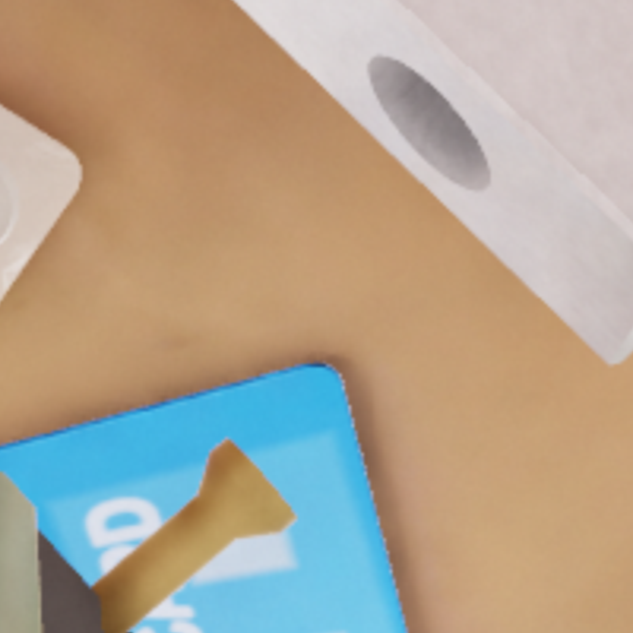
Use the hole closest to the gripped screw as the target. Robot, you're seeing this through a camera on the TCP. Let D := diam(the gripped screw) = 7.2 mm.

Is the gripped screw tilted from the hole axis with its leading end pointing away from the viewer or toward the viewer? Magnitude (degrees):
3° toward
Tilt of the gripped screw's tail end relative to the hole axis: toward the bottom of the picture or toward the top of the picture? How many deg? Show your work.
Leading end at (261, 478)
10 mm back along its center line: (148, 576)
If it were straight, that would be at (150, 578)
The difference has a component of 3.2 px toward the top of the picture
At about 15.02 px/mm, that's 3.2 / 15.02 = 0.2 mm
Its tail end leans asin(0.2 / 10) = 1° that way, so its leading end points toward the bottom of the picture
Answer: 1° up
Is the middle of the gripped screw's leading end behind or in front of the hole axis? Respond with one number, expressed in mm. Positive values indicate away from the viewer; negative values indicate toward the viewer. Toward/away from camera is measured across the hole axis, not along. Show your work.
Leading end at (261, 478), hole at (428, 124)
Gap along the axis ≈ 18.0 mm
Pushed straight in, it lands at (460, 299)
Its miss has a component of 93.0 px away from the viewer
Scale that way ≈ 4.88 px/mm
Offset = 93.0 / 4.88 = 19.1 mm
Answer: 19.1
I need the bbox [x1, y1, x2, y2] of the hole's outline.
[368, 55, 490, 191]
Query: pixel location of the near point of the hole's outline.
(448, 101)
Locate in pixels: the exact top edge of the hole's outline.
(369, 59)
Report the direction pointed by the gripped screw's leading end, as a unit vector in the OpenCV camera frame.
[0.76, -0.65, -0.02]
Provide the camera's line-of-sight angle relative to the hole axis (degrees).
72
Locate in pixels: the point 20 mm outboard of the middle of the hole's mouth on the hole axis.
(166, 358)
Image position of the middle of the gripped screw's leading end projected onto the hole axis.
(192, 335)
